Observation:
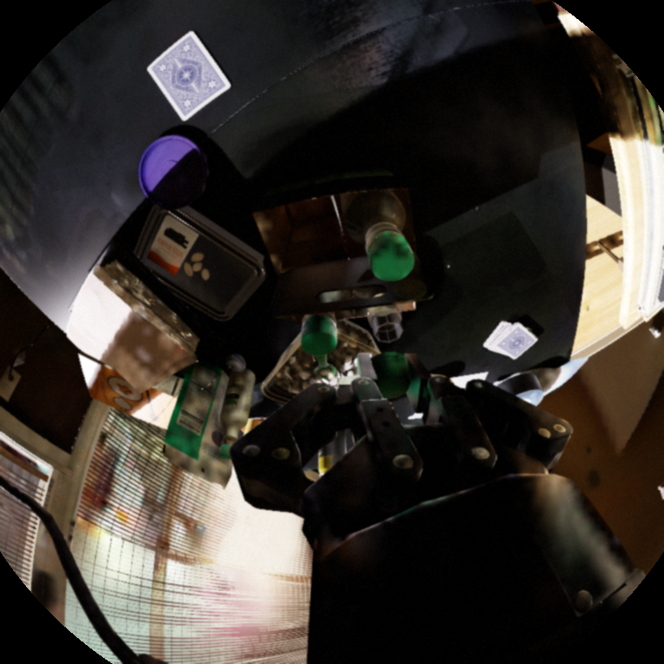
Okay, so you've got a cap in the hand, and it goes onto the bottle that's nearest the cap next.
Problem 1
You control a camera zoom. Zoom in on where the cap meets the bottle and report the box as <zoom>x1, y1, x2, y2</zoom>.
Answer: <zoom>320, 270, 450, 400</zoom>
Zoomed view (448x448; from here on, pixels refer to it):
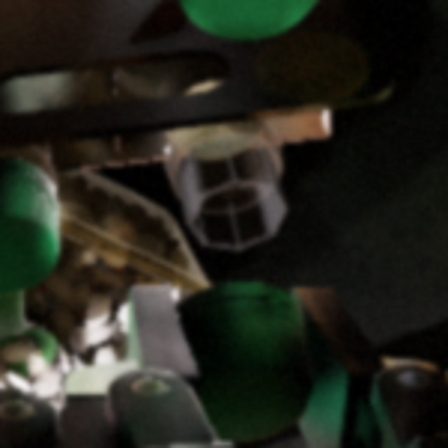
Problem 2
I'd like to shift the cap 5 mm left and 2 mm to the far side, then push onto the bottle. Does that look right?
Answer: No. That move goes the wrong way. Shift the cap 5 mm right and 2 mm to the far side. Then push it straight on.
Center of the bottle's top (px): [236, 216]
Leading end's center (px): [232, 325]
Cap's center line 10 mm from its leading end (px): [239, 370]
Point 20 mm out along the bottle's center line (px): [252, 291]
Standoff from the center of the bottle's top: 28 mm
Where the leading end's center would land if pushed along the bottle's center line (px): [211, 215]
